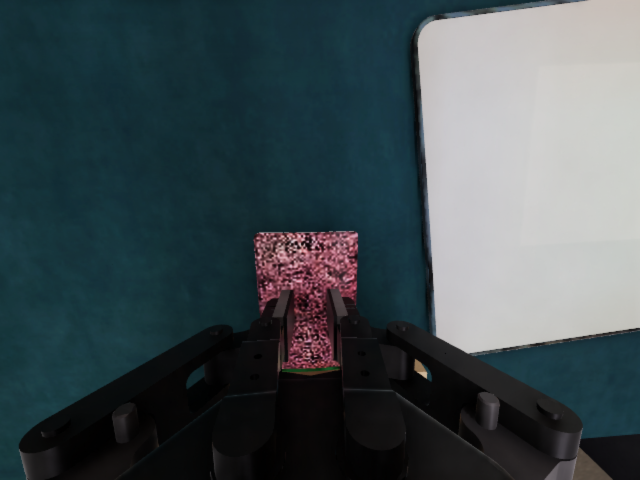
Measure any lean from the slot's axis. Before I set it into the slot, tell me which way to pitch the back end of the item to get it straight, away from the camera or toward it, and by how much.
Away from the camera by 4°
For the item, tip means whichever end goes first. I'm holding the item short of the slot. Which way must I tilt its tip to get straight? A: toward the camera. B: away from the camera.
A
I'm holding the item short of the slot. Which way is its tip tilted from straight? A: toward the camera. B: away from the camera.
B
